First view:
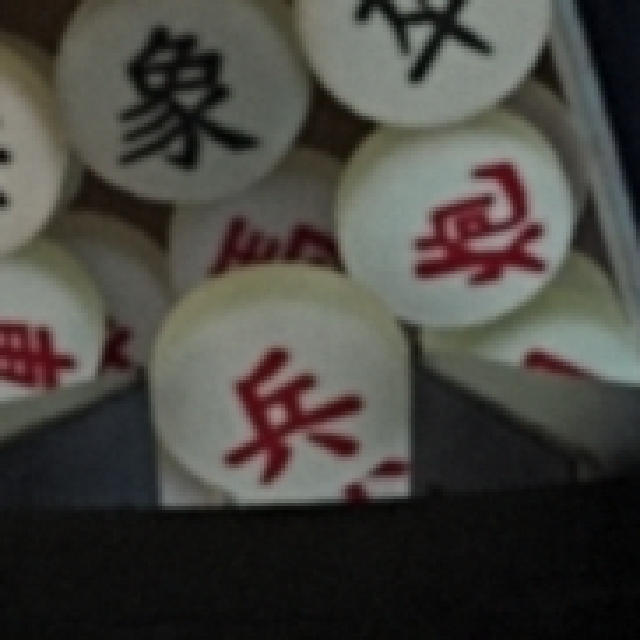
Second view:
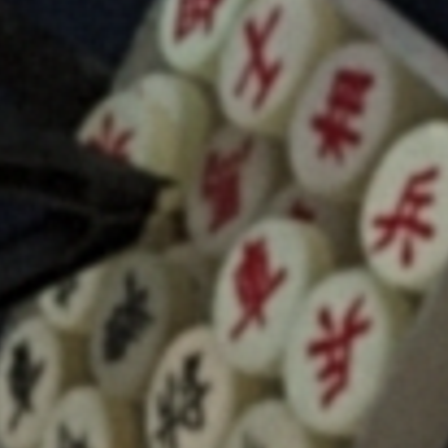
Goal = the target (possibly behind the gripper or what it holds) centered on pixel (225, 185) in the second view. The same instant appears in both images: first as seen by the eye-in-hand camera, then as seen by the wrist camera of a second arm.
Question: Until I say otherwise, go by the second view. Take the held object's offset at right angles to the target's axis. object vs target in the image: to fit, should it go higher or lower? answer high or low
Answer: high

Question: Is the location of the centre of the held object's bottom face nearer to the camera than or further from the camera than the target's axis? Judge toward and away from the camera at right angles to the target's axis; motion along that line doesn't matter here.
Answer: Further

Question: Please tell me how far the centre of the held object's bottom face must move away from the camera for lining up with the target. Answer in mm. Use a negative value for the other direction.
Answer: -1.8

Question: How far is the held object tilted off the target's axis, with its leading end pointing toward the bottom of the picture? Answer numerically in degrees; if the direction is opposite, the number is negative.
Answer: 0
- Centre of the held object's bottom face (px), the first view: (281, 357)
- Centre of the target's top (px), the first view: (277, 270)
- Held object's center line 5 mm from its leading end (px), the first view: (281, 387)
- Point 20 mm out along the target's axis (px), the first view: (279, 373)
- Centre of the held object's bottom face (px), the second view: (137, 175)
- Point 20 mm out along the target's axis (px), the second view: (149, 165)
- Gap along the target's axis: 20.8 mm
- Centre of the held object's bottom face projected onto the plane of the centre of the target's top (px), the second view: (216, 195)
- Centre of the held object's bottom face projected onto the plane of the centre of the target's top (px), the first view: (278, 252)
